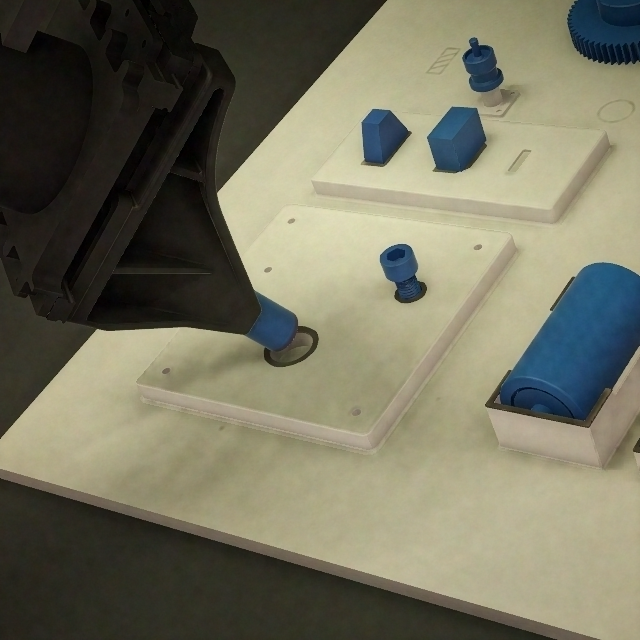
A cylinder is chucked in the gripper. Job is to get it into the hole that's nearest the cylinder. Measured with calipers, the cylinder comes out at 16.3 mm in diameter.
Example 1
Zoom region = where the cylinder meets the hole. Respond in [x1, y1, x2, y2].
[230, 290, 340, 400]
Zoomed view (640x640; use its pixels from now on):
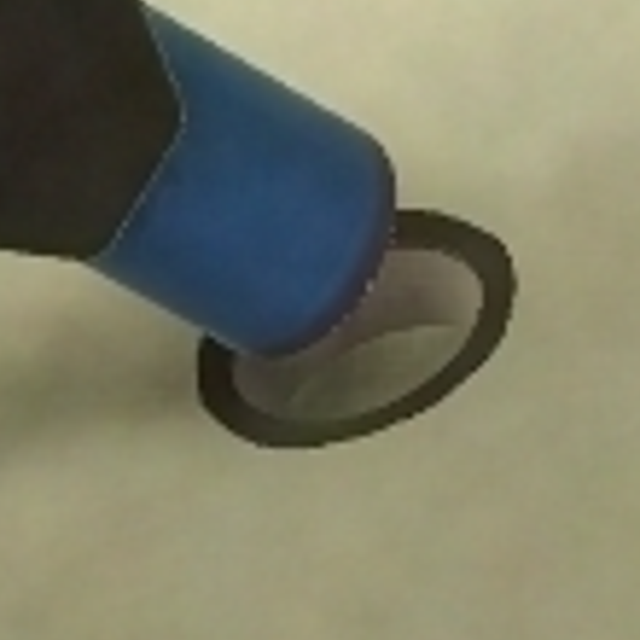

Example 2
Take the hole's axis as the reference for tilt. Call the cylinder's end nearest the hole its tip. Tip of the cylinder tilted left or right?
Right

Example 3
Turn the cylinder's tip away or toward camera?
toward
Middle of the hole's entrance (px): x=355, y=329
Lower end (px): x=308, y=244
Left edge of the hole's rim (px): x=233, y=384
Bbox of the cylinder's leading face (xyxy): [215, 127, 402, 362]
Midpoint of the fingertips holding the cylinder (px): x=95, y=84
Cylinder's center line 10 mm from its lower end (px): x=200, y=183
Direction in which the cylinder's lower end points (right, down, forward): [0.67, 0.39, 0.63]
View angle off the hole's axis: 53°
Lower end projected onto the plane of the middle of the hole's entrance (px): x=347, y=330
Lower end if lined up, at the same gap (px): x=316, y=243
